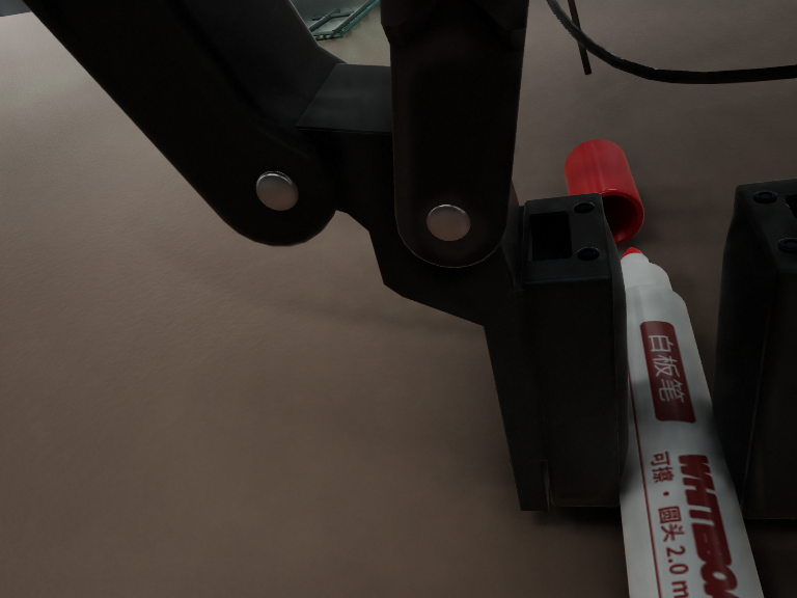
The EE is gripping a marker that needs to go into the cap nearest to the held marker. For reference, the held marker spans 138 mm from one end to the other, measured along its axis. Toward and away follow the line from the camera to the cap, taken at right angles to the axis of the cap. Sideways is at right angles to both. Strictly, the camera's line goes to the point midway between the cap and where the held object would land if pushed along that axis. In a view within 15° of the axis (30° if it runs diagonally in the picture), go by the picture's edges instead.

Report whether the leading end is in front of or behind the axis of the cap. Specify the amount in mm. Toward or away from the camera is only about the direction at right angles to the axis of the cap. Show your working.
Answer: Leading end at (631, 250), cap at (609, 220)
Gap along the axis ≈ 11.4 mm
Pushed straight in, it lands at (623, 224)
Its miss has a component of 8.1 px away from the viewer
Scale that way ≈ 3.38 px/mm
Offset = 8.1 / 3.38 = 2.4 mm
Answer: Behind, 2.4 mm
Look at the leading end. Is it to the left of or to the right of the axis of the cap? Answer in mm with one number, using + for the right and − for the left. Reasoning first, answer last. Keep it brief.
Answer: Leading end at (631, 250), cap at (609, 220)
Gap along the axis ≈ 11.4 mm
Pushed straight in, it lands at (623, 224)
Its miss has a component of 12.7 px to the right
Scale that way ≈ 4.29 px/mm
Offset = 12.7 / 4.29 = 3.0 mm
Answer: +3.0
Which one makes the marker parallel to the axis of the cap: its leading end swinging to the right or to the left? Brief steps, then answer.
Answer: Leading end at (631, 250)
50 mm back along its center line: (660, 409)
If it were straight, that would be at (679, 411)
The difference has a component of 18.2 px to the left
At about 6.13 px/mm, that's 18.2 / 6.13 = 3.0 mm
Its tail end leans asin(3.0 / 50) = 3° that way, so its leading end points to the right
Answer: Left
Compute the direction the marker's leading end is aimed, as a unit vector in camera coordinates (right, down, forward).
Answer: [0.18, -0.61, 0.77]
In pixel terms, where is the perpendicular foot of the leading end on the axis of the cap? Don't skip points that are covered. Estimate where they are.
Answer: (616, 245)
